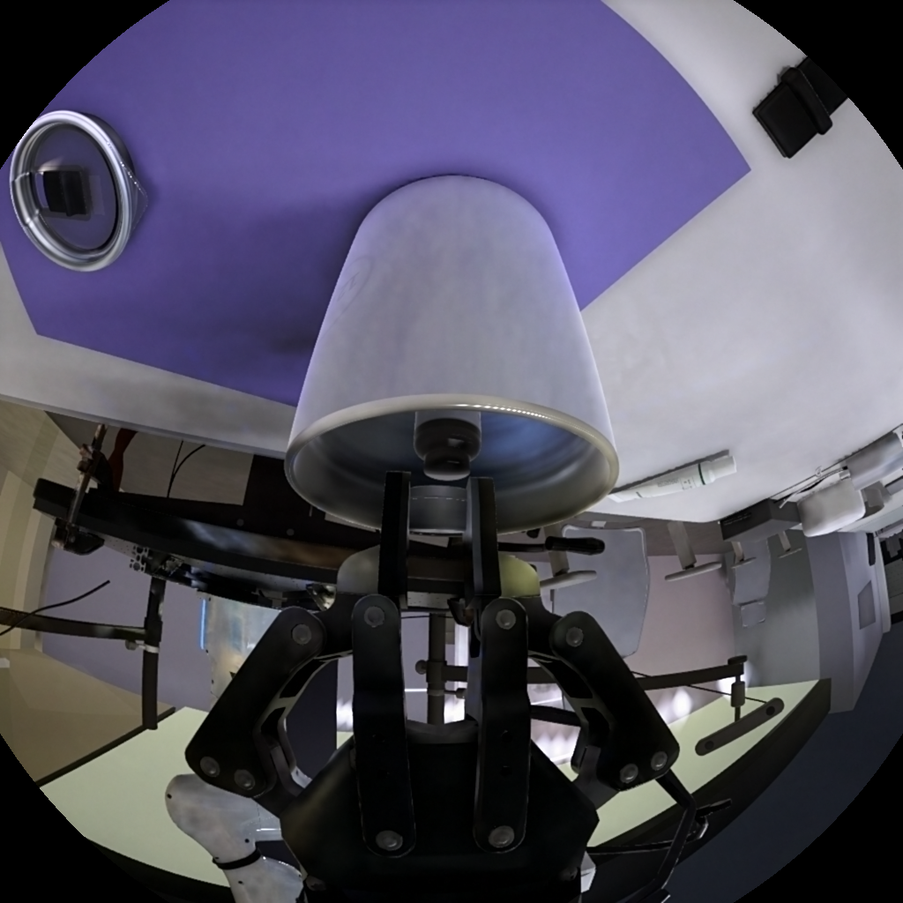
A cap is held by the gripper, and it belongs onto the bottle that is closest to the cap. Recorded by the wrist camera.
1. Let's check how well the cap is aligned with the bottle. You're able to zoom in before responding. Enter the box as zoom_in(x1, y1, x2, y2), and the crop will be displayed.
zoom_in(400, 440, 510, 550)
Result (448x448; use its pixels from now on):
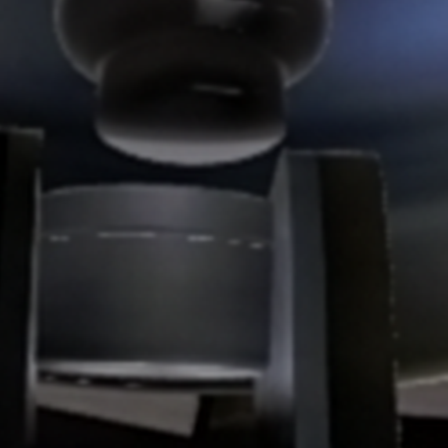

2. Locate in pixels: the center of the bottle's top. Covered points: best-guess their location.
(190, 127)

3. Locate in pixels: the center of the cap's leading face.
(156, 208)

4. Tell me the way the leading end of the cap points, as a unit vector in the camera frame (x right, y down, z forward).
[0.02, -0.96, 0.28]

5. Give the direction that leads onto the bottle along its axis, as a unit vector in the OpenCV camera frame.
[0.01, -0.89, 0.46]

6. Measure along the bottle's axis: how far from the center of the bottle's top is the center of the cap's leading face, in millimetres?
7.4 mm

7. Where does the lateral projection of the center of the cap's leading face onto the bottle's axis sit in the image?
(189, 208)

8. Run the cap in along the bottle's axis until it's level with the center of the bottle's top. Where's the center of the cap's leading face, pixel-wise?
(158, 127)

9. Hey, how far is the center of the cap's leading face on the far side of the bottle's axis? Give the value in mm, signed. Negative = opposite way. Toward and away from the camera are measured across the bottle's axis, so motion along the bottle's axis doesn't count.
+0.2

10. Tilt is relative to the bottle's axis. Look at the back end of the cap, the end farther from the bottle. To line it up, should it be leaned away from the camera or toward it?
Toward it

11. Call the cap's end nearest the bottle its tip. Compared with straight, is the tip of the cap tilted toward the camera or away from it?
The tip is tilted 11° toward the camera.
